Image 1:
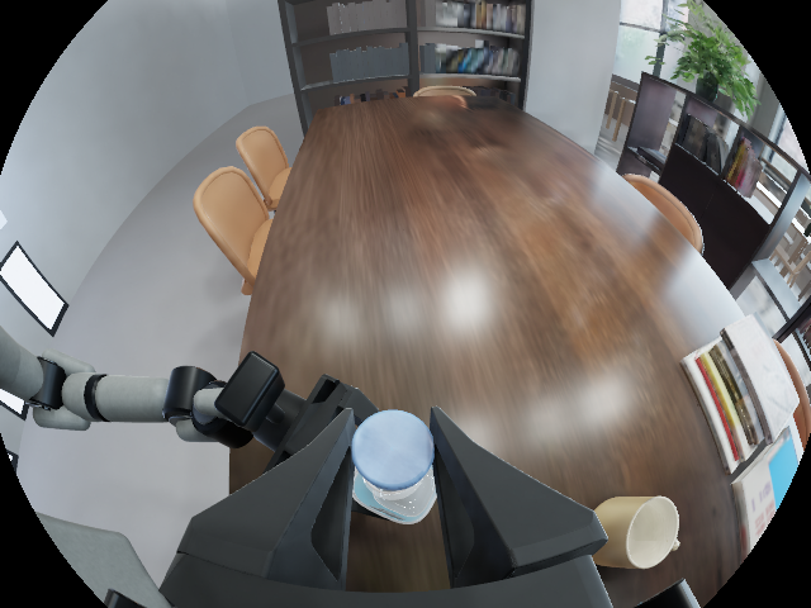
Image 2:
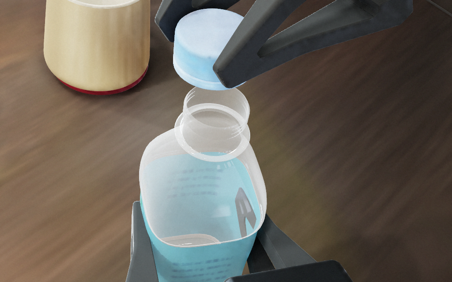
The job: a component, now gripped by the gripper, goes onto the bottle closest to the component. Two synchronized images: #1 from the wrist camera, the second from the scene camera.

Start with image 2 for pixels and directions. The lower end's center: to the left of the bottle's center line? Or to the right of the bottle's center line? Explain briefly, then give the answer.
Lower end at (213, 64), bottle at (217, 104)
Gap along the axis ≈ 20.2 mm
Pushed straight on, it lands at (206, 101)
Its miss has a component of 11.4 px to the left
Scale that way ≈ 2.48 px/mm
Offset = 11.4 / 2.48 = 4.6 mm
Final answer: left
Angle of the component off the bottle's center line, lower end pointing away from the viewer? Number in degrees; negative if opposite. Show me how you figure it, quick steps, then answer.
If it were straight, the component would be seen about 48° from end-on
It's seen about 51° from end-on
Its top leans 51 - 48 = 3° away from the viewer, so its lower end points toward the viewer
Final answer: -3
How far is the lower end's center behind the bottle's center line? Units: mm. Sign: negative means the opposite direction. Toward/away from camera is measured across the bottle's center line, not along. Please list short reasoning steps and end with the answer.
Lower end at (213, 64), bottle at (217, 104)
Gap along the axis ≈ 20.2 mm
Pushed straight on, it lands at (206, 101)
Its miss has a component of 1.3 px away from the viewer
Scale that way ≈ 1.76 px/mm
Offset = 1.3 / 1.76 = 0.7 mm
Final answer: 0.7
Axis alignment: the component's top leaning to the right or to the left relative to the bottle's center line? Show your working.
Lower end at (213, 64)
10 mm back along its center line: (215, 43)
If it were straight, that would be at (216, 44)
The difference has a component of 1.4 px to the left
At about 2.71 px/mm, that's 1.4 / 2.71 = 0.5 mm
Its top leans asin(0.5 / 10) = 3° that way, so its lower end points to the right
Final answer: left
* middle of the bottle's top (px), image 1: (389, 466)
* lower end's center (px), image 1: (393, 454)
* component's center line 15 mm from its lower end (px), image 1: (392, 448)
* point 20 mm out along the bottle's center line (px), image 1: (384, 460)
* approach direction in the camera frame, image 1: [0.05, 0.63, 0.78]
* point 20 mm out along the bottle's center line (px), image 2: (224, 68)
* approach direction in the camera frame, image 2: [-0.15, 0.65, 0.75]
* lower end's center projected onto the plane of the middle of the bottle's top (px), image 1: (397, 461)
